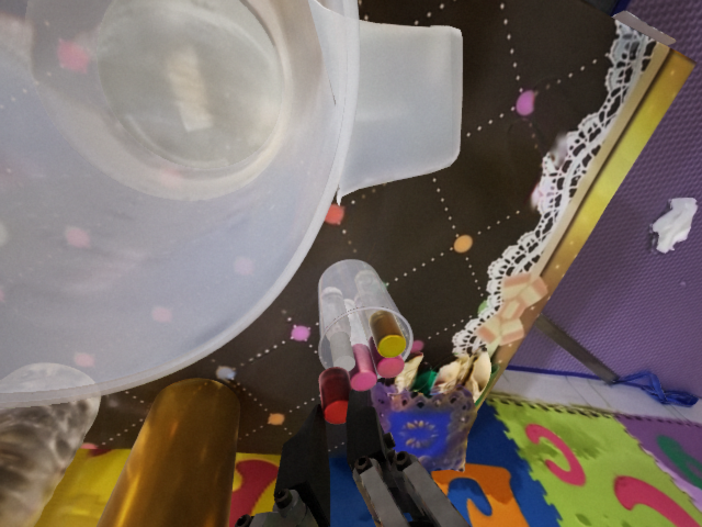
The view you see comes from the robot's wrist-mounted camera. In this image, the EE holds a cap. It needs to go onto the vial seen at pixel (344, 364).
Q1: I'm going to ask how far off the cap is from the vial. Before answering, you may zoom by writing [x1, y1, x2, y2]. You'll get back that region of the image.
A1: [270, 350, 380, 460]
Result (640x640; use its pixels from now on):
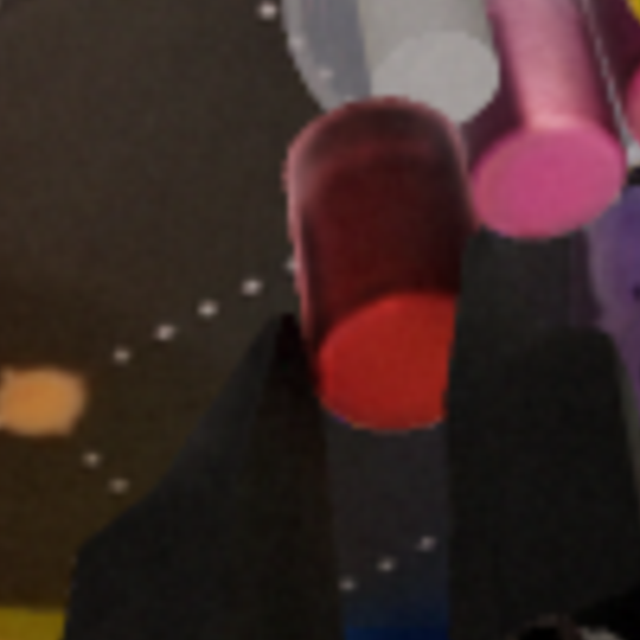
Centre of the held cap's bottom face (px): [374, 162]
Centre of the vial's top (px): [435, 81]
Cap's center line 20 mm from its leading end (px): [405, 337]
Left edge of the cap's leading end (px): [286, 181]
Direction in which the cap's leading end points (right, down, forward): [-0.17, -0.46, 0.87]
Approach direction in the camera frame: [-0.16, -0.47, 0.87]
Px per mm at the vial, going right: 10.4
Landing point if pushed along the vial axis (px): [366, 112]
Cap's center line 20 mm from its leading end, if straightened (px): [401, 338]
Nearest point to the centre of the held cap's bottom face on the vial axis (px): [445, 130]
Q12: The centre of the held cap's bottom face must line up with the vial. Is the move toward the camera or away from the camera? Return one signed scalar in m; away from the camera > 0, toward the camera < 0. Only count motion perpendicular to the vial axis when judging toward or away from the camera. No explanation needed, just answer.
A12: -0.0022
